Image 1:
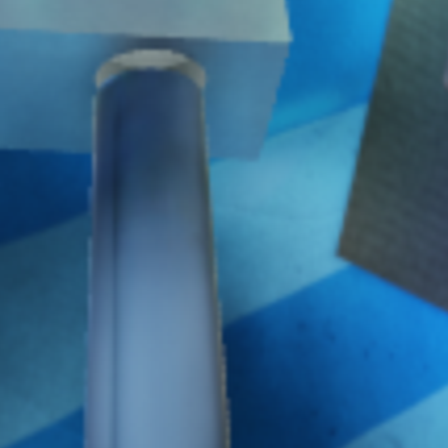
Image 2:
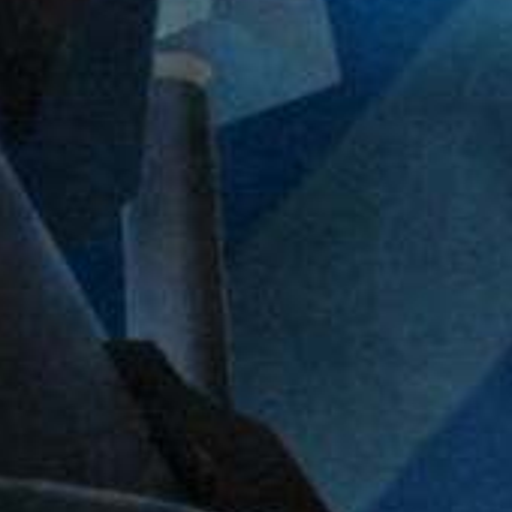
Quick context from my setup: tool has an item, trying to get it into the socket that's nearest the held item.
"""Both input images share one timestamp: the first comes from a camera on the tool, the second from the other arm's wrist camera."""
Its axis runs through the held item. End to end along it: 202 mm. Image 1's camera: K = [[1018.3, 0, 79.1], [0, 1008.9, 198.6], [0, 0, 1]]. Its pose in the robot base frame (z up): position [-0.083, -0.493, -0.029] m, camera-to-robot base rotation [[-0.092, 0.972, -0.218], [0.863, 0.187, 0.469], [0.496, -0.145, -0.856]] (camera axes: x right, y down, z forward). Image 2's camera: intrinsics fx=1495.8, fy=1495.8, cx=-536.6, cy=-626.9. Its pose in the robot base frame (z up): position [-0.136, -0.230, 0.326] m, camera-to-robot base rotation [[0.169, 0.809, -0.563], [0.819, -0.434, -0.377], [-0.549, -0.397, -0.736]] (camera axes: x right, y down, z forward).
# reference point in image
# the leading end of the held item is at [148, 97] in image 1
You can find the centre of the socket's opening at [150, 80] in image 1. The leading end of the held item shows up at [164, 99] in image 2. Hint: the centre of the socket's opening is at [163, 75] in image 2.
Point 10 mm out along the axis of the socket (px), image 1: [151, 102]
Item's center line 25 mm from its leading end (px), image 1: [150, 153]
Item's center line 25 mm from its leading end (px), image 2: [168, 171]
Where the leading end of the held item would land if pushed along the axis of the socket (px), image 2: [161, 75]
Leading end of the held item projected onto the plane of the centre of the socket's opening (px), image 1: [148, 79]

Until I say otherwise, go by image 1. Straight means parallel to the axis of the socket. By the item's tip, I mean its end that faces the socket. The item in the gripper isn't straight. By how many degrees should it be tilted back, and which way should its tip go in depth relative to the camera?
5°, tip toward the camera

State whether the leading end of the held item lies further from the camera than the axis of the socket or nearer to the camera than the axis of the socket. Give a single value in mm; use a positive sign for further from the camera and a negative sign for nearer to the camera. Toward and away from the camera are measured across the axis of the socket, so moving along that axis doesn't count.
-0.4

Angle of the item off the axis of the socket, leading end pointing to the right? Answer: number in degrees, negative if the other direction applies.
0
